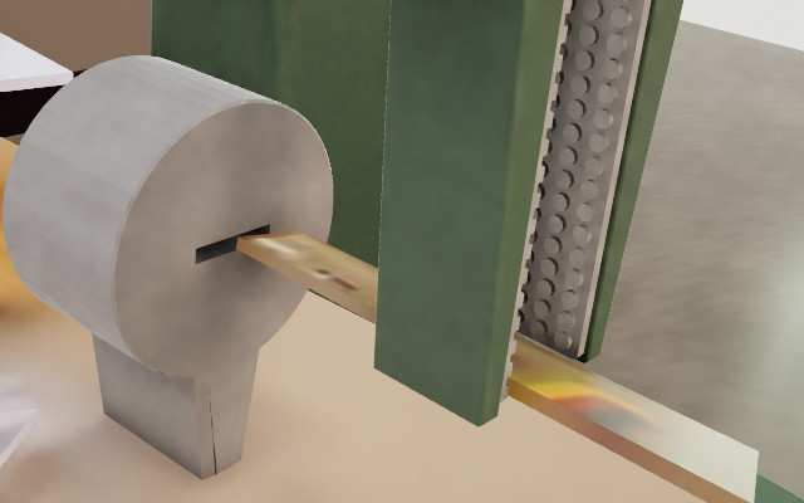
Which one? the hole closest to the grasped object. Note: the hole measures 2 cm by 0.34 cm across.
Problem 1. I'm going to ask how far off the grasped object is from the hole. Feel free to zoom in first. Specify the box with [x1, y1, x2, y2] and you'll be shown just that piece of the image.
[220, 110, 490, 380]
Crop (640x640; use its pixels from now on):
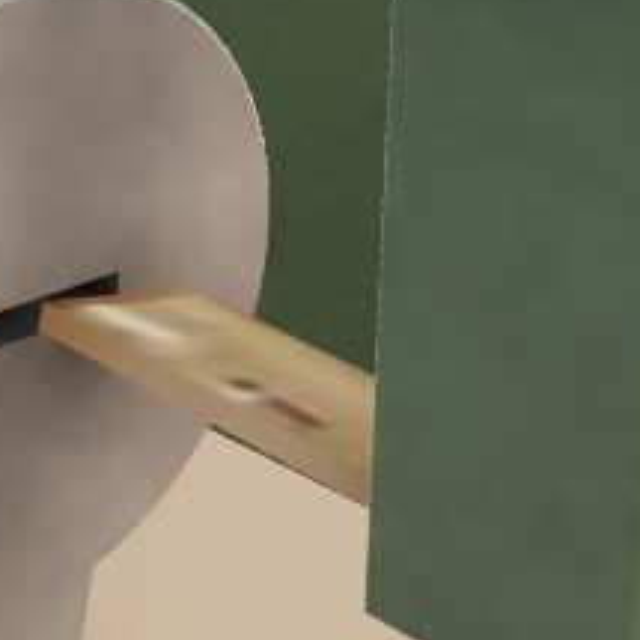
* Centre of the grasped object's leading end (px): [114, 306]
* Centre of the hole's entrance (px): [32, 317]
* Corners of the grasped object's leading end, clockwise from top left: [35, 297], [193, 288], [187, 315], [29, 325]
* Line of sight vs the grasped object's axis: 49°
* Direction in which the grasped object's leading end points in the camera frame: [-0.74, -0.35, 0.57]
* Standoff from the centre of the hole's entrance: 5.4 mm
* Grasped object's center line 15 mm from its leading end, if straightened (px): [241, 367]
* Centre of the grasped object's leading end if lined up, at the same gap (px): [76, 339]
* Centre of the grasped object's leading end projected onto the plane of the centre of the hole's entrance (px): [70, 285]
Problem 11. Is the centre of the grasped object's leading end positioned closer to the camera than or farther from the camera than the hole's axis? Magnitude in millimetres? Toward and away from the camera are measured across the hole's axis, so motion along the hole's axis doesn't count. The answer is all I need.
2.6 mm farther
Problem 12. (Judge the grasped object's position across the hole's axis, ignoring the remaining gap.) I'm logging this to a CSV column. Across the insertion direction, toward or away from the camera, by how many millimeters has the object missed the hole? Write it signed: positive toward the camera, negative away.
-2.6
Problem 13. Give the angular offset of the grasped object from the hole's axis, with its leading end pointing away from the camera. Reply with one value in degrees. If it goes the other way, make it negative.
1
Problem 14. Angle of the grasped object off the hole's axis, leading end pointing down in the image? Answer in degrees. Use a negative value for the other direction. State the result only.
-1
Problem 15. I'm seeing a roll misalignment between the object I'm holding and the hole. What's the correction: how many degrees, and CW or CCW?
12° CCW
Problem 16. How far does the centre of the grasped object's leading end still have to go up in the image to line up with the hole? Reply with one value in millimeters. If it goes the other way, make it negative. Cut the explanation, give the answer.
-3.9
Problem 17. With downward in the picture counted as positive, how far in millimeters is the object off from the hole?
-3.9 mm
